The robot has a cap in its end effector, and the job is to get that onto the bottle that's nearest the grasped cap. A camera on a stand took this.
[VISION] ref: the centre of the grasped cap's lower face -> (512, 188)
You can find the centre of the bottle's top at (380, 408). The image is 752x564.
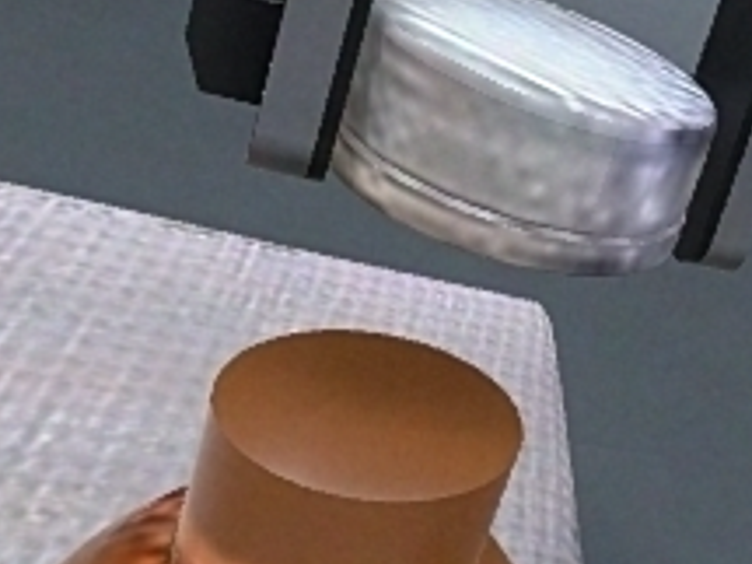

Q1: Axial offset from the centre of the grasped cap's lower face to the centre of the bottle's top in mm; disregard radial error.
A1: 31 mm

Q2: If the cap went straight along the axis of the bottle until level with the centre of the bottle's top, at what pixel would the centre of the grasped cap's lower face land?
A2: (436, 388)

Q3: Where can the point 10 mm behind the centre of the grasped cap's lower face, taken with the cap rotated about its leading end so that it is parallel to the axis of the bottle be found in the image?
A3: (539, 116)

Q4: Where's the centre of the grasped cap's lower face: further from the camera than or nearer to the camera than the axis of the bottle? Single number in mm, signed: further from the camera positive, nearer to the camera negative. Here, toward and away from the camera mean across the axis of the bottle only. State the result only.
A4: 7

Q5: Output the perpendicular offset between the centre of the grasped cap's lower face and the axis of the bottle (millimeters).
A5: 9
